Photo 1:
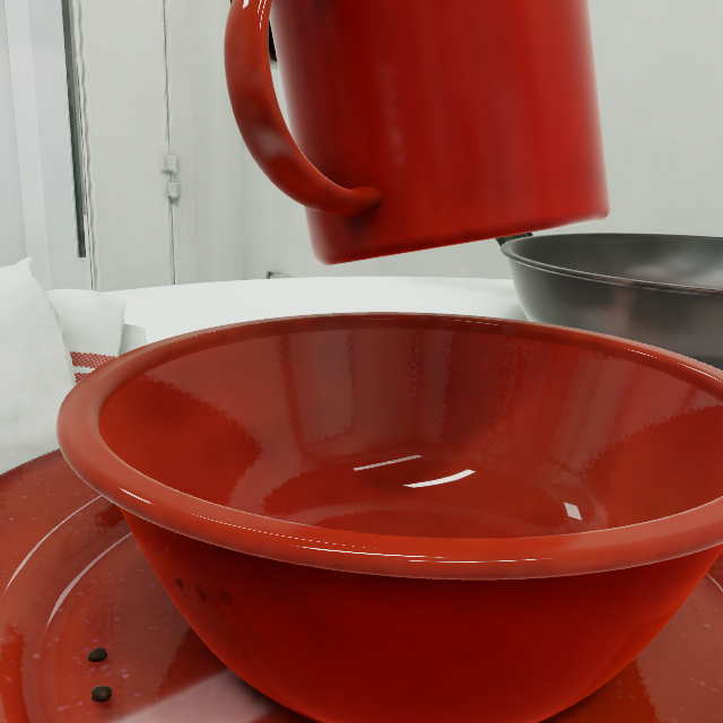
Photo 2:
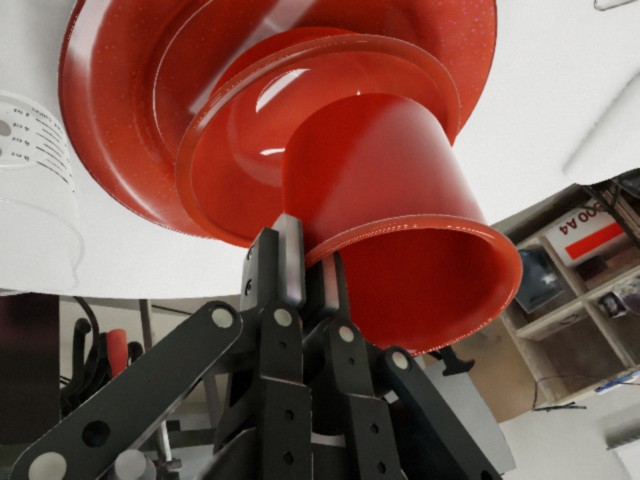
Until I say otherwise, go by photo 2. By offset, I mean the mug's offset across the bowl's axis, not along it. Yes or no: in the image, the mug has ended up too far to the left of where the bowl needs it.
No
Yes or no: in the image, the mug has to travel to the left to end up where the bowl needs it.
Yes
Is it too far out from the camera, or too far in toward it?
Too far in toward the camera, 29 mm.
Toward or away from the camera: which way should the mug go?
Away from the camera
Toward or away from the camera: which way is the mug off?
Toward the camera
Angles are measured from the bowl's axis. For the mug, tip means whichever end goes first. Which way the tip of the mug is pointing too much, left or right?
It points too much to the right.
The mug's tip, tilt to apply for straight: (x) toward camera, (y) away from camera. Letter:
x
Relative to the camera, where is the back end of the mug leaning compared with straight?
Toward the camera
